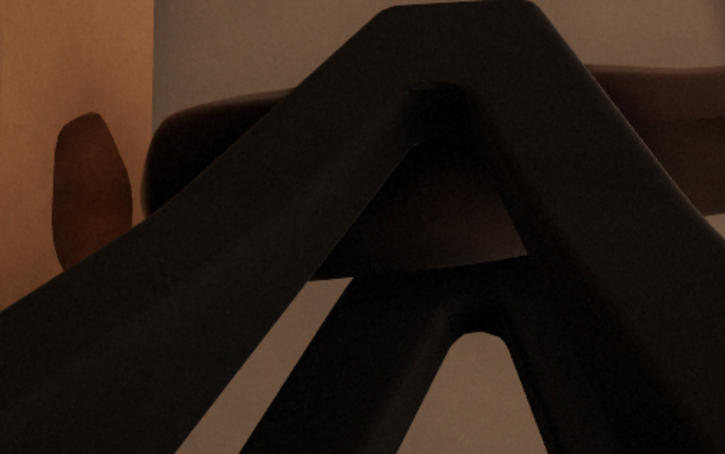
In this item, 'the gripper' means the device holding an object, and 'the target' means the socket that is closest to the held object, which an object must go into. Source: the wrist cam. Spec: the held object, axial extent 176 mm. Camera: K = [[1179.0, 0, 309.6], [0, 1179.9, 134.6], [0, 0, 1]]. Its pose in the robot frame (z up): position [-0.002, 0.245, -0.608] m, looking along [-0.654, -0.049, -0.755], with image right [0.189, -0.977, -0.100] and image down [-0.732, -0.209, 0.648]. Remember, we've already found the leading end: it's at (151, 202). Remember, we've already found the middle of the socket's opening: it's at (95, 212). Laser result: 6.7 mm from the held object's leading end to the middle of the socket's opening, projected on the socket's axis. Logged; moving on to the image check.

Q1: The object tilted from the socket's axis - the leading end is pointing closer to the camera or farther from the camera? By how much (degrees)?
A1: closer, 1 degree
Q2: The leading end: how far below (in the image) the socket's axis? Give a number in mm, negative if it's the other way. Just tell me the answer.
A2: -0.5
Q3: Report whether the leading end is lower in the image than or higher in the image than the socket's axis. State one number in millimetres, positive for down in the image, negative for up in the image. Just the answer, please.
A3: -0.5
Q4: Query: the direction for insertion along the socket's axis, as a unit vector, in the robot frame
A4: [-0.40, 0.92, 0.00]
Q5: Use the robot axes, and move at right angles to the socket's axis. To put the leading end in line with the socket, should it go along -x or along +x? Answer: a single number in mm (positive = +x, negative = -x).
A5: -1.7
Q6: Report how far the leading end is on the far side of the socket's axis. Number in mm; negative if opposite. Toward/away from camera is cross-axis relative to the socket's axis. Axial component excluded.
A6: -2.2
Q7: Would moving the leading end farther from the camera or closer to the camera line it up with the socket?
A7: farther
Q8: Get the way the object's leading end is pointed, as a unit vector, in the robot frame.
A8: [-0.40, 0.92, 0.02]
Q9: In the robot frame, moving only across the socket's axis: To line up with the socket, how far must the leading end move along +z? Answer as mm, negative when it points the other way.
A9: -1.3
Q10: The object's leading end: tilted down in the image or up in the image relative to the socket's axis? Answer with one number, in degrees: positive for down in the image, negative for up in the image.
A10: 1
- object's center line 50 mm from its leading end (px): (688, 141)
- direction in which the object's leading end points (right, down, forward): [-0.97, 0.12, 0.20]
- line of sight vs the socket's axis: 67 degrees
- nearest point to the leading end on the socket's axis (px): (159, 206)
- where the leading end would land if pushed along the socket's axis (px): (86, 208)
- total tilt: 1 degree
